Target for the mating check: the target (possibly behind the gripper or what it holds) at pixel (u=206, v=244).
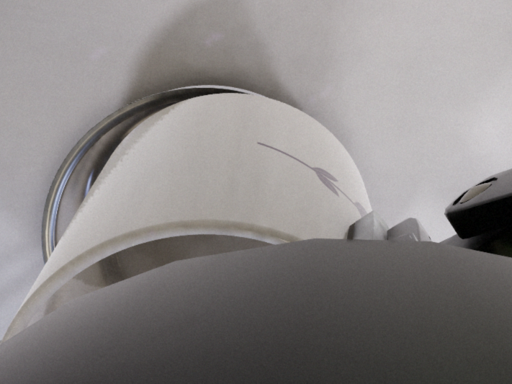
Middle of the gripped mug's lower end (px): (232, 227)
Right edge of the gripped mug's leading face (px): (368, 244)
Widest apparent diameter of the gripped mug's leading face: 278 px
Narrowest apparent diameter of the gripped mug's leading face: 257 px
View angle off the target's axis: 24°
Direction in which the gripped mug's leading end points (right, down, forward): [-0.07, -0.25, 0.97]
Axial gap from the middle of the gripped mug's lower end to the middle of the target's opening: 7 mm
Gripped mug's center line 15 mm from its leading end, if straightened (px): (230, 248)
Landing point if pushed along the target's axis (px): (233, 218)
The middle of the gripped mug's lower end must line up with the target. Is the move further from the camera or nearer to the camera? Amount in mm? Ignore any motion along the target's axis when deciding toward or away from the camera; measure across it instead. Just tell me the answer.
Further, 10 mm
